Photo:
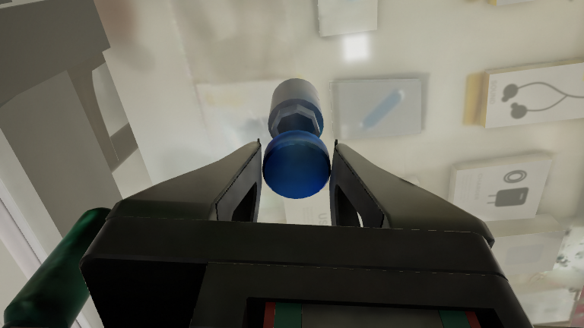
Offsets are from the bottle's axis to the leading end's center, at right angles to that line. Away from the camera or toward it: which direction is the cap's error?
Away from the camera.
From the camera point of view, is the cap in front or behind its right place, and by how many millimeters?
Behind, 4.0 mm
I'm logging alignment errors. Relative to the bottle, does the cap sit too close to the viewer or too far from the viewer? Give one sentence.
It sits too far from the viewer.
